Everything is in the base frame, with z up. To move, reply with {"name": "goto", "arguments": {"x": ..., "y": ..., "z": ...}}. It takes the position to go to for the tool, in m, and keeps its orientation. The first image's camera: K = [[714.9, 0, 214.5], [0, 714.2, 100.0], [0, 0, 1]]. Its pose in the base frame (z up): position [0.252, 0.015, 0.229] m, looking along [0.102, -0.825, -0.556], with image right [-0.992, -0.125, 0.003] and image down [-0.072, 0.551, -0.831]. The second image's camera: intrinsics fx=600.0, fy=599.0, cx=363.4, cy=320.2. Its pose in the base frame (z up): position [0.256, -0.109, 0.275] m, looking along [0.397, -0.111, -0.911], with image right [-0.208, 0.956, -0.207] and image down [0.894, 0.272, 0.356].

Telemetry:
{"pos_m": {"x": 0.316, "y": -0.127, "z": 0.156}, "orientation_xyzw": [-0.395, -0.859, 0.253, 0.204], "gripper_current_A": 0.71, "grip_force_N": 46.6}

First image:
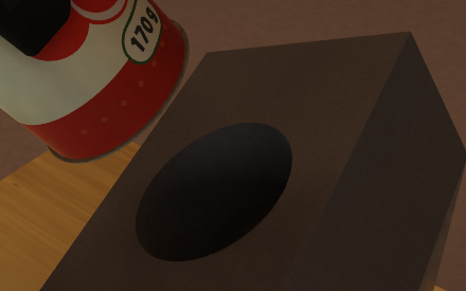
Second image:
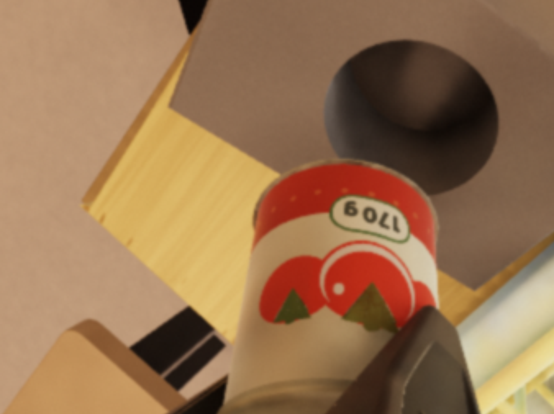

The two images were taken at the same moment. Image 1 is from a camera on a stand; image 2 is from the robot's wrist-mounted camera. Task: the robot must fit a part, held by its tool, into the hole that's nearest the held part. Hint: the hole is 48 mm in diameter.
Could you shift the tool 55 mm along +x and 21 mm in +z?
{"name": "goto", "arguments": {"x": 0.371, "y": -0.127, "z": 0.177}}
